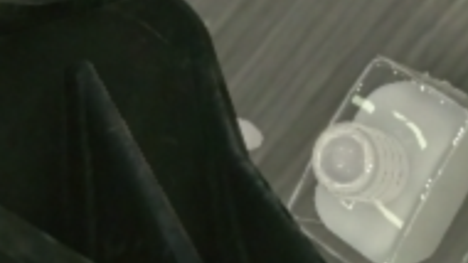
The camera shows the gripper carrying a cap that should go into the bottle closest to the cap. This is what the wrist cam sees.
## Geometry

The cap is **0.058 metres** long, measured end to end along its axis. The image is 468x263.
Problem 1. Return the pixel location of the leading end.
(256, 139)
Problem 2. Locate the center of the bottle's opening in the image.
(341, 159)
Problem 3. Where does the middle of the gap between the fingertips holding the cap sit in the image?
(15, 13)
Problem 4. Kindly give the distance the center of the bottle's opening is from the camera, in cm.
23.6 cm
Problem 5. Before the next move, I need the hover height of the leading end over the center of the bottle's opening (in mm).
24
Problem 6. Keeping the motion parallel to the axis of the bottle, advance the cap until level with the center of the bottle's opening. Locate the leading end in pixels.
(328, 157)
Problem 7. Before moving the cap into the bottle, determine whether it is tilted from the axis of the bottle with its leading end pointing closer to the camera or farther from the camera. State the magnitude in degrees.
Unclear from this view: somewhere between 39 degrees closer and 1 degree farther. I'd look again from closer, or from another side.
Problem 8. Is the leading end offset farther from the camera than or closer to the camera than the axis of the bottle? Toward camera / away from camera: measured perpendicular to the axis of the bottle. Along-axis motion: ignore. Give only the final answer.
Farther
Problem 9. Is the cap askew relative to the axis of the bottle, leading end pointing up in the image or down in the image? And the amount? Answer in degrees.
Hard to tell from this view: probably between 6 degrees up and 31 degrees down. I'd look again from closer, or from another side.
